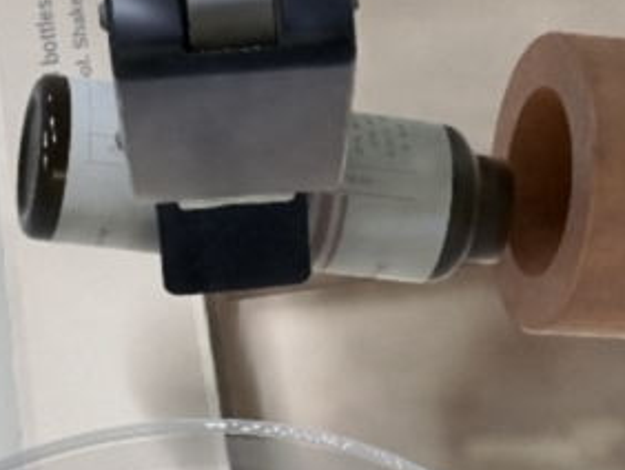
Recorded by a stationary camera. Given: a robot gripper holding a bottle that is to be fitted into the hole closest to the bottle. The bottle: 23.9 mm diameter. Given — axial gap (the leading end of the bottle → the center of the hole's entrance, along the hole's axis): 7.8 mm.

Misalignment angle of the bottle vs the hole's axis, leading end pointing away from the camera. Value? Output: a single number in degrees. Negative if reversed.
-2

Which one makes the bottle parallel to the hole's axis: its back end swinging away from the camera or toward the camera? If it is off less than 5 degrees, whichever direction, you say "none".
none

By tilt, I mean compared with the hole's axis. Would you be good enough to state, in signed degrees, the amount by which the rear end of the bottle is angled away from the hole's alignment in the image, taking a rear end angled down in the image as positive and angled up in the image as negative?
-3°

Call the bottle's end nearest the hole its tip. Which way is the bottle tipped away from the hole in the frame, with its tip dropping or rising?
dropping

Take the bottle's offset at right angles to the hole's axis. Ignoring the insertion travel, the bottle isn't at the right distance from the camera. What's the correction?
Move it farther from the camera.

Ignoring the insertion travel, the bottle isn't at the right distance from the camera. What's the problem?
It's too close to the camera.
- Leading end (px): [497, 210]
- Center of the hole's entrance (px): [537, 182]
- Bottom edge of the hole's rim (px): [530, 278]
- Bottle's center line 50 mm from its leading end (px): [168, 171]
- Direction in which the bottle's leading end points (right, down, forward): [0.94, 0.09, 0.34]
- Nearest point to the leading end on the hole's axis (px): [489, 178]
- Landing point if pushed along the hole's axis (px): [545, 214]
